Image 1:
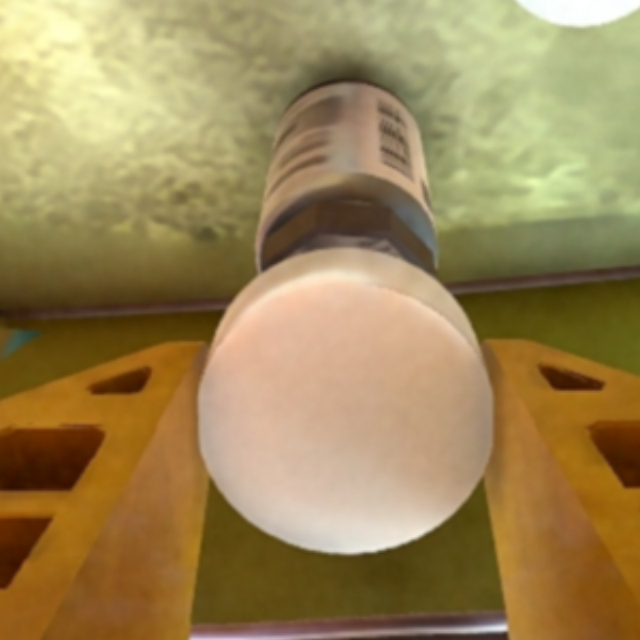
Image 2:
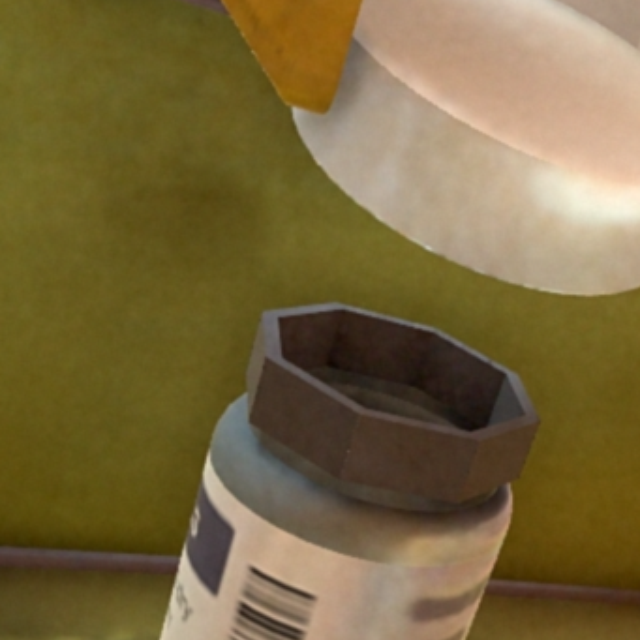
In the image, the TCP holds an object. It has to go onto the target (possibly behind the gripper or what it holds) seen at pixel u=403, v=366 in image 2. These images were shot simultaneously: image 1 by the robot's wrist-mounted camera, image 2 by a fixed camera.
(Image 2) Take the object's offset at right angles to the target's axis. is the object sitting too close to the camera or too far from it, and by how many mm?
too close to the camera, 5.4 mm
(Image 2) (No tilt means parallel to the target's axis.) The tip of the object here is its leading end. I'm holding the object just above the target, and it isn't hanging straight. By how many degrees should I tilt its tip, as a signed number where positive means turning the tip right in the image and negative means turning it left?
4°
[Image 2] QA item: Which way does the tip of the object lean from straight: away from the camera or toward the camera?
The tip leans 14° away from the camera.
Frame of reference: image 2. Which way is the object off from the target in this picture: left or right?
right
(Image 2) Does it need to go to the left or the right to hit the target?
left
